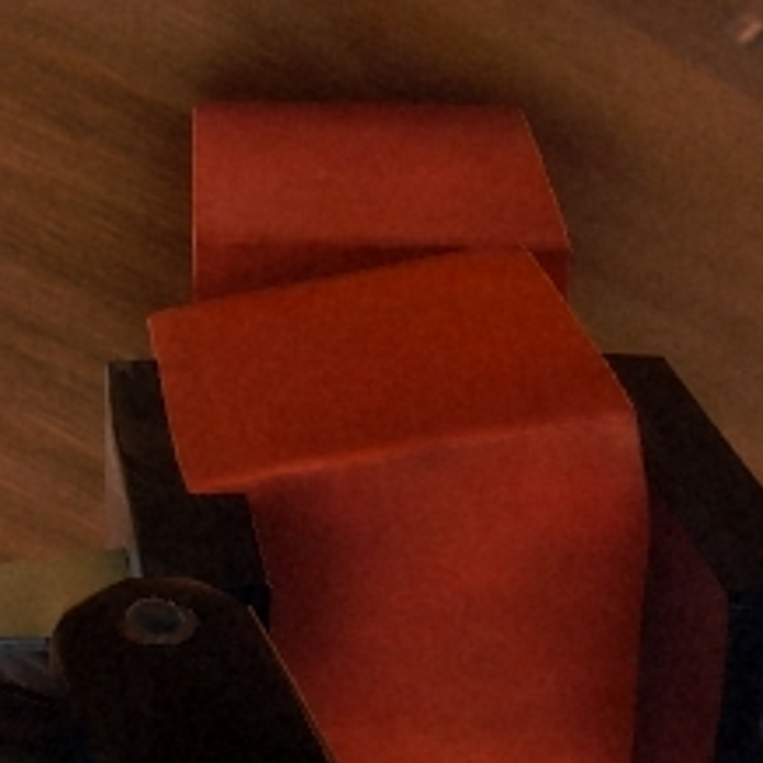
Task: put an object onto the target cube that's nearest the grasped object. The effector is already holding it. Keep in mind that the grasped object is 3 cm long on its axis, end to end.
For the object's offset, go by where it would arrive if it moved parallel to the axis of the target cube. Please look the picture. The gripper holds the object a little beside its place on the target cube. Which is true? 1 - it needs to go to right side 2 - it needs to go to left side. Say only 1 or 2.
1
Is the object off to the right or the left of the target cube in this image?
The left
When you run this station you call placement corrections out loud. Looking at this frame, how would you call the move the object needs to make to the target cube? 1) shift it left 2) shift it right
2
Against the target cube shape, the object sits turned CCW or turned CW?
CCW
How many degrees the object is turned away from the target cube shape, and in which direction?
10° counterclockwise
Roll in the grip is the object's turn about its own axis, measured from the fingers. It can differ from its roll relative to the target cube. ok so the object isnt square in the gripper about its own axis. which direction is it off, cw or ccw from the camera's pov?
ccw
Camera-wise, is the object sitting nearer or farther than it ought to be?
farther
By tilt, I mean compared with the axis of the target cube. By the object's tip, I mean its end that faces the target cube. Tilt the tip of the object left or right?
Right
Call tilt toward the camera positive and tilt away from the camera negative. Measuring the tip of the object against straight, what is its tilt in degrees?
-3°
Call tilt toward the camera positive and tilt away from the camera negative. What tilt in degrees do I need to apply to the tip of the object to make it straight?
+3°
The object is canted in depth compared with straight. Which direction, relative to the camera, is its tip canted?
Away from the camera
